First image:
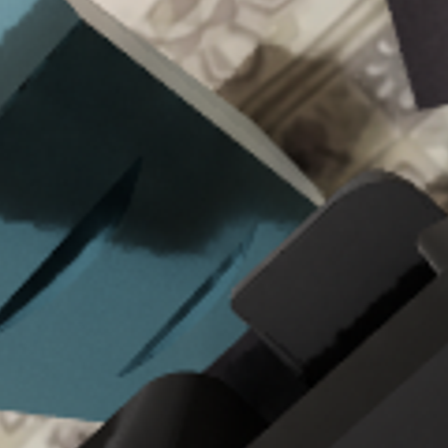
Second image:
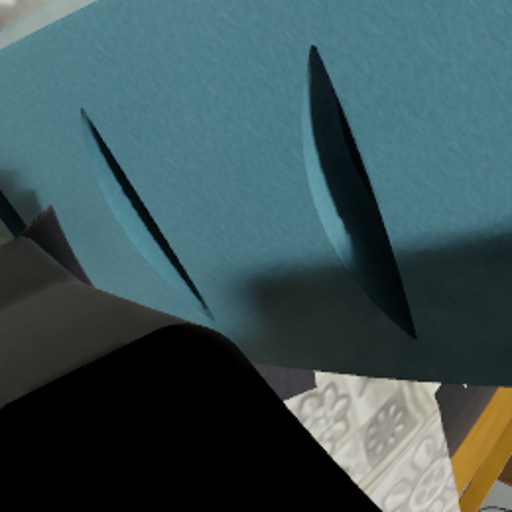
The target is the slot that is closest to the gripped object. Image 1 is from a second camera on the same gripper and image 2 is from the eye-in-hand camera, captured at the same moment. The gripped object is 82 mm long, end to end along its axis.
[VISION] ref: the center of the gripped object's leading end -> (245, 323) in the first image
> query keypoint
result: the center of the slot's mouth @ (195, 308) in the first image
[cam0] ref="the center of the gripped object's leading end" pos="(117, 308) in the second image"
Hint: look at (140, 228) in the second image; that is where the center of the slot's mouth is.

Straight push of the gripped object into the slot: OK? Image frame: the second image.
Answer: No. Tilt the gripped object's back end 4° to the right and 6° nearer to the camera, pivoting on its leading end. Shift the gripped object 6 mm to the left and 6 mm nearer to the camera. Then guide it straight in.
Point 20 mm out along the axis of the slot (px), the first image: (233, 368)
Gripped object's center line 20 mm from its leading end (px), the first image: (295, 389)
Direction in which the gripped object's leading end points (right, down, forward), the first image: [-0.60, -0.59, 0.55]
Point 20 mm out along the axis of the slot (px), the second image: (78, 307)
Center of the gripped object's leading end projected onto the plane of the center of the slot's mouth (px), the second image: (154, 259)
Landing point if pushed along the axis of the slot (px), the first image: (220, 287)
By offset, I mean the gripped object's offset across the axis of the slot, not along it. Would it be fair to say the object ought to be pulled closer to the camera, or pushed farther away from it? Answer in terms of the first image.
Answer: pushed
